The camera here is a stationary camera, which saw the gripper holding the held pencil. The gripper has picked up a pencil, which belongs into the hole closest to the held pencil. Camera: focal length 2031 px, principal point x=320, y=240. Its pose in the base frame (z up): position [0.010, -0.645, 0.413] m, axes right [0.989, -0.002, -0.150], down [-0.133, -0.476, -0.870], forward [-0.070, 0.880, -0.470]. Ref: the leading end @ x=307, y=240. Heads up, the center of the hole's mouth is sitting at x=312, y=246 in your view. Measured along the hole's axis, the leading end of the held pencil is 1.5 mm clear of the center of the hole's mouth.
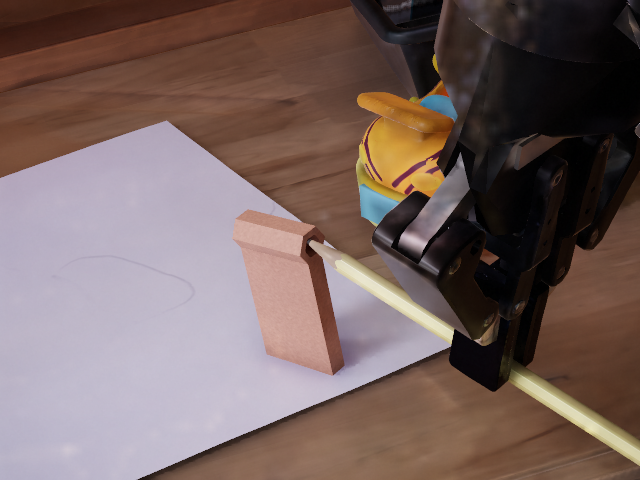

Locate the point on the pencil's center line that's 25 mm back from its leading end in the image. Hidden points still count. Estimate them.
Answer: x=359, y=274
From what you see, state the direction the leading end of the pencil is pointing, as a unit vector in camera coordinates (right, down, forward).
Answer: [-0.76, -0.48, 0.44]
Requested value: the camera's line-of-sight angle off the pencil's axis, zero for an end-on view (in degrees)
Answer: 63
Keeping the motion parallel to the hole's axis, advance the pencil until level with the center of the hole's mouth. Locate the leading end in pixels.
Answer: x=304, y=240
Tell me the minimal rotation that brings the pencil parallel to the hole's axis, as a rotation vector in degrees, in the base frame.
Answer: [-12, -15, 2]
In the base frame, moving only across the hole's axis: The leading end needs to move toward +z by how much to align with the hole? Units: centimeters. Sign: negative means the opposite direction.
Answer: -0.44
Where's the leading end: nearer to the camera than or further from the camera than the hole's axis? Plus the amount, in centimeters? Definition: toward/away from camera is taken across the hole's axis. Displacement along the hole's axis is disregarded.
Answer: 0.55 cm nearer
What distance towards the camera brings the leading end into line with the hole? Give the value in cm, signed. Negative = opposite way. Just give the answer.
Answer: -0.55
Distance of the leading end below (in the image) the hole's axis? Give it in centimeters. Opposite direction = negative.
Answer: -0.15
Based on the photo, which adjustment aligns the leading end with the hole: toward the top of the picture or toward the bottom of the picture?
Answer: Down
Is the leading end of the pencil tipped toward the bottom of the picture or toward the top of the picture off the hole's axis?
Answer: Up
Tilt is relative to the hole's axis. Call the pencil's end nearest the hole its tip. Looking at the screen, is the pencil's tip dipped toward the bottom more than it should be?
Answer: No
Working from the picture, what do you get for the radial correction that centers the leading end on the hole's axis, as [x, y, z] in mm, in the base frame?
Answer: [2.2, 2.8, -4.4]
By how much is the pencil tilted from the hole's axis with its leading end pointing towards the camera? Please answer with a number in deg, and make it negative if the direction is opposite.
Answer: +10
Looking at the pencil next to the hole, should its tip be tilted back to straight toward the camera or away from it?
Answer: Its tip should be tilted back away from the camera.
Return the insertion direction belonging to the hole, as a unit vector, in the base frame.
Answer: [-0.78, 0.63, 0.00]
